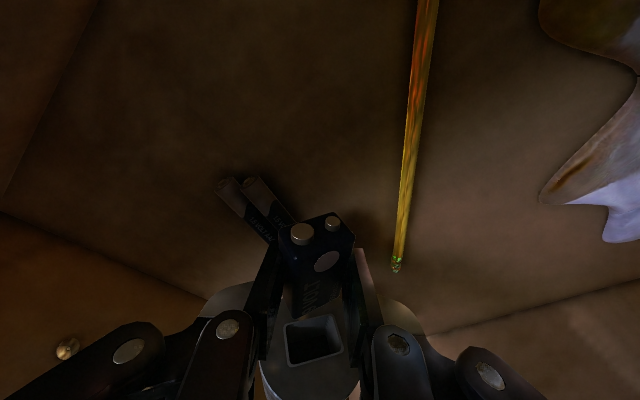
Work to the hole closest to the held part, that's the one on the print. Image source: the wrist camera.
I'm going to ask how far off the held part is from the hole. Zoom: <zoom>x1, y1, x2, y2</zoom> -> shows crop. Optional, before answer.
<zoom>180, 130, 410, 360</zoom>
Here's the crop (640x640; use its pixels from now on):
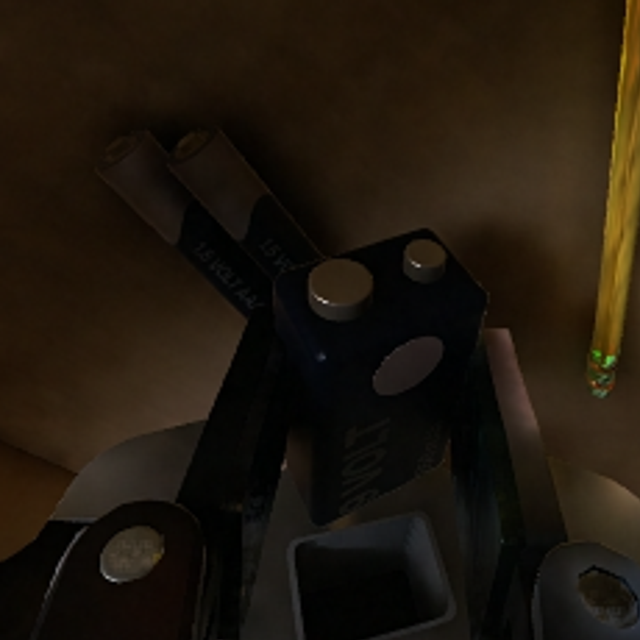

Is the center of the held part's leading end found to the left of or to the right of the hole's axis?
left

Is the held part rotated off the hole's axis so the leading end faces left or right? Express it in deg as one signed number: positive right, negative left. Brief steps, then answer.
Leading end at [361, 456]
30 mm back along its center line: [374, 351]
If it were straight, that would be at [378, 352]
The difference has a component of 3.4 px left
At about 6.67 px/mm, that's 3.4 / 6.67 = 0.5 mm
Its tail end leans asin(0.5 / 30) = 1° that way, so its leading end points right
Answer: 1

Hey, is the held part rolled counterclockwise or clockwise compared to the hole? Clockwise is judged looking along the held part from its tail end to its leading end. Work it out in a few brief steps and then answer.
Across its leading end, its midline runs from [295, 489] to [422, 427]
Matched to the hole, that would run from [290, 471] to [429, 442]
So it's rolled about 14° counterclockwise
Answer: counterclockwise

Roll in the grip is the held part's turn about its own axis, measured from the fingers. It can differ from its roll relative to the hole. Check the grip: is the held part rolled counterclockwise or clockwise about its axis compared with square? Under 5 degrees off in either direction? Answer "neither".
counterclockwise

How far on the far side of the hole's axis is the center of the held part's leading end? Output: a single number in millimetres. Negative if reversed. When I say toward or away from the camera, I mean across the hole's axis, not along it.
8.1

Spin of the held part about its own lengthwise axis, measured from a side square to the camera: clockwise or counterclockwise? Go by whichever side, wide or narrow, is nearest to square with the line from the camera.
counterclockwise

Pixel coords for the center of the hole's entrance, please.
[369, 578]

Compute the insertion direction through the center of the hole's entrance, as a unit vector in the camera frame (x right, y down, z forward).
[-0.11, 0.79, 0.60]

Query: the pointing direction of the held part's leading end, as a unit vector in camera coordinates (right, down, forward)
[-0.09, 0.79, 0.60]

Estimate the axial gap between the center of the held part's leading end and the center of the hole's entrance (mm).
29.6

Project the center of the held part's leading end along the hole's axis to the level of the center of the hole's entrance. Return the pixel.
[350, 530]

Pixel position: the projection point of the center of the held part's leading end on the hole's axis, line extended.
[385, 508]
